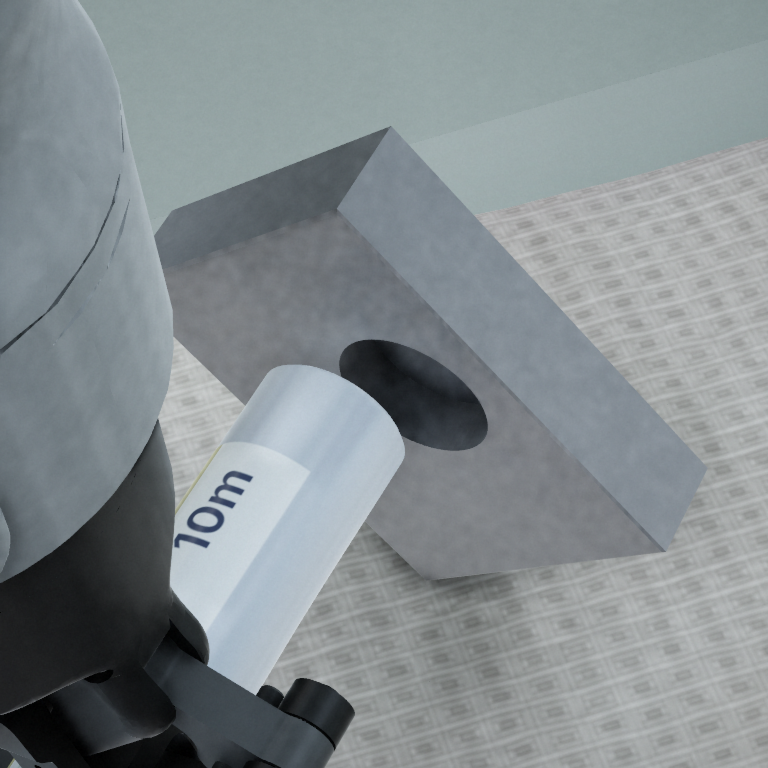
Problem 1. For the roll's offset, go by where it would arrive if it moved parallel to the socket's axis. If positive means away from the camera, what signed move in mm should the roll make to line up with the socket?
-6 mm
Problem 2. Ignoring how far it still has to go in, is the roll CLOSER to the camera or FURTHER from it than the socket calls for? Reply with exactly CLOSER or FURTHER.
FURTHER
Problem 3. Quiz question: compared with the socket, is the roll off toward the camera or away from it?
Away from it
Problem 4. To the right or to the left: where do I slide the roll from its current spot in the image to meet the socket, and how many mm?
To the right, 13 mm
